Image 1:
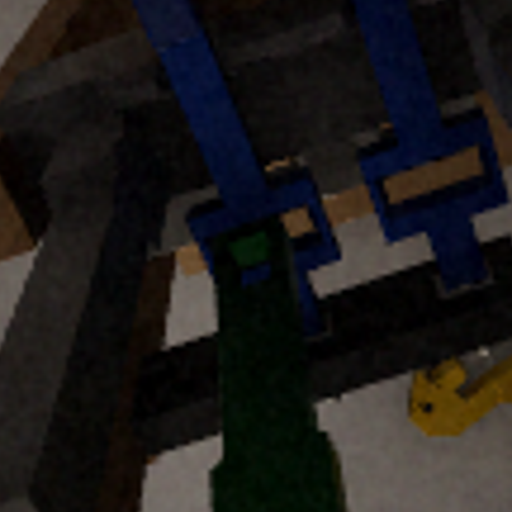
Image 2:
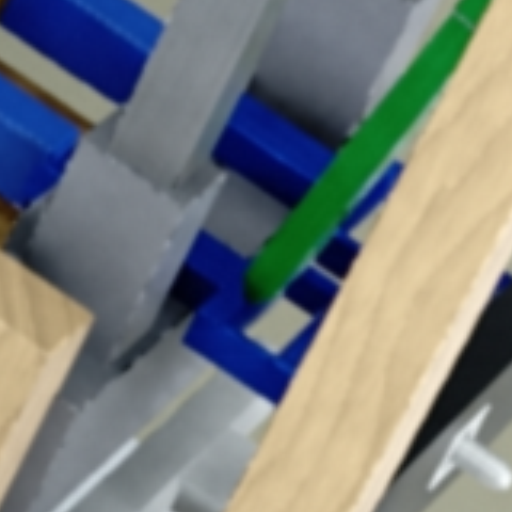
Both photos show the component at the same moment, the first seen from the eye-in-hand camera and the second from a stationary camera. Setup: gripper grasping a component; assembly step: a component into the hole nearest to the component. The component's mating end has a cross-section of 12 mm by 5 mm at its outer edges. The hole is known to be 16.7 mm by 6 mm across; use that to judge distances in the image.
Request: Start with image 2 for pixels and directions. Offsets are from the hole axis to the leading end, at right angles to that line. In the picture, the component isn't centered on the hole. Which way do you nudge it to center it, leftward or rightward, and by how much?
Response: Rightward, 4 mm

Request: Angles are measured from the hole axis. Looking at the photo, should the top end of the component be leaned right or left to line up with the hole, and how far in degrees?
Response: Left, 9.0°

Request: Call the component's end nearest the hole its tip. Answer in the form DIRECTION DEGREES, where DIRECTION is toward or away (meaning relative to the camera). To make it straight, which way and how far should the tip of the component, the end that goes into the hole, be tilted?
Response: toward 2.0
